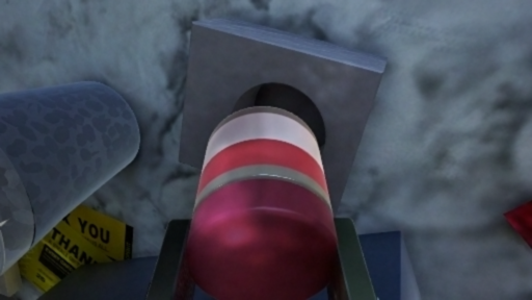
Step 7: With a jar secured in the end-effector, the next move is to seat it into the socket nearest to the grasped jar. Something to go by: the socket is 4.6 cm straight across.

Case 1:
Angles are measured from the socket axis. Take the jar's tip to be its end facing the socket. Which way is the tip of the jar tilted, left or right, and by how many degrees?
Left, 19 degrees
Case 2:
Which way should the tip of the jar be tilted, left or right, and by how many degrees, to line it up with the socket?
Right, 19 degrees
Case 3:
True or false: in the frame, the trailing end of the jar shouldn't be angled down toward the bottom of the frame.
True
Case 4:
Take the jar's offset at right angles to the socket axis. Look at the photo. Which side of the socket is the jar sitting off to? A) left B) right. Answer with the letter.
B
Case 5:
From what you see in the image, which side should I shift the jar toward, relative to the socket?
The left
